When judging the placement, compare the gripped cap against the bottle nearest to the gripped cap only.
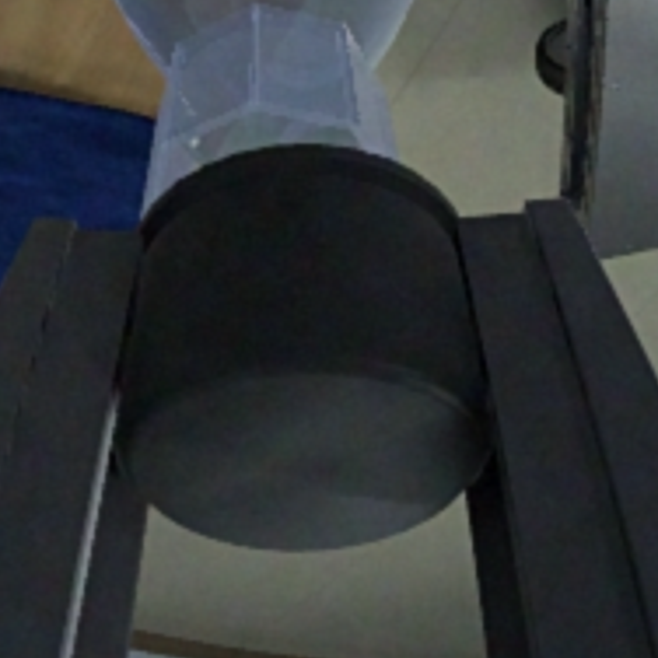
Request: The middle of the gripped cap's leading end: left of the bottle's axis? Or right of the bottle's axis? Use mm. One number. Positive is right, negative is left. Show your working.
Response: Leading end at (299,278), bottle at (270,208)
Gap along the axis ≈ 10.0 mm
Pushed straight on, it lands at (296,218)
Its miss has a component of 25.0 px right
Scale that way ≈ 8.45 px/mm
Offset = 25.0 / 8.45 = 3.0 mm
=> +3.0

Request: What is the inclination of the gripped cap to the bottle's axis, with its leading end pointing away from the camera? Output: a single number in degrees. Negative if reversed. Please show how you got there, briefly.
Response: Leading end at (299,278)
20 mm back along its center line: (304,425)
If it were straight, that would be at (308,426)
The difference has a component of 0.9 px toward the camera
At about 5.75 px/mm, that's 0.9 / 5.75 = 0.2 mm
Its rear end leans asin(0.2 / 20) = 1° that way, so its leading end points away from the camera
=> +1

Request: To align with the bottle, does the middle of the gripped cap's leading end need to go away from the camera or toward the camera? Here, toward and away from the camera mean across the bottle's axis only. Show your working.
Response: Leading end at (299,278), bottle at (270,208)
Gap along the axis ≈ 10.0 mm
Pushed straight on, it lands at (296,218)
Its miss has a component of 11.1 px away from the camera
Scale that way ≈ 6.21 px/mm
Offset = 11.1 / 6.21 = 1.8 mm
=> Toward

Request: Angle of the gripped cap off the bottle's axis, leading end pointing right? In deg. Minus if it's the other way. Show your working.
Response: Leading end at (299,278)
20 mm back along its center line: (304,425)
If it were straight, that would be at (308,426)
The difference has a component of 4.0 px left
At about 10.63 px/mm, that's 4.0 / 10.63 = 0.4 mm
Its rear end leans asin(0.4 / 20) = 1° that way, so its leading end points right
=> +1
